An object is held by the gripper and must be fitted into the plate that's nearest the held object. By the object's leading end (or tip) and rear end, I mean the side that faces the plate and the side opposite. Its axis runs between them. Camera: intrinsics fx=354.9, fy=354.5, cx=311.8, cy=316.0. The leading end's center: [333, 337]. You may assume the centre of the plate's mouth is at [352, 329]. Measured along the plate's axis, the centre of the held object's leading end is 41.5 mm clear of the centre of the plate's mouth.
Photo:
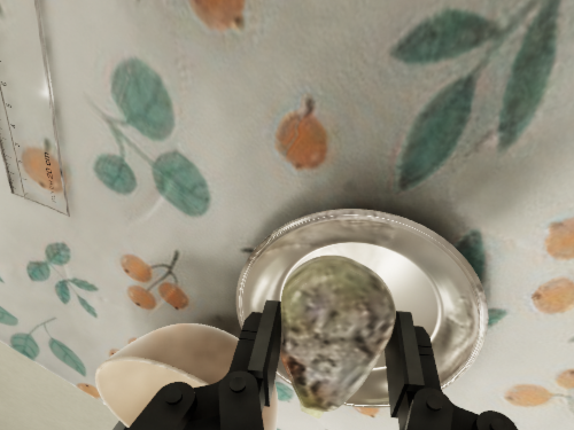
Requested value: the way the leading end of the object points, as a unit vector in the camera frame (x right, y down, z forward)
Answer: [0.06, -0.61, 0.79]
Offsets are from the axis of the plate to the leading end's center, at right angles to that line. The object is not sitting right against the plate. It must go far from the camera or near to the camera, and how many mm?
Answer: Far from the camera, by 28.8 mm.
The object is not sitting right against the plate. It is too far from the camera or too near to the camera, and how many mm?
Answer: Too near to the camera, by 28.8 mm.
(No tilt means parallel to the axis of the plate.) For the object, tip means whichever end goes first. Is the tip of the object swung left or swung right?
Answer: It's swung left.
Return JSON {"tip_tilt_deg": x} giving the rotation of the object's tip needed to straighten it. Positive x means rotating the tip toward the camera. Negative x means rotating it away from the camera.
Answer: {"tip_tilt_deg": 2}
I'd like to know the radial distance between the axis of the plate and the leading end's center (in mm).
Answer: 30.0
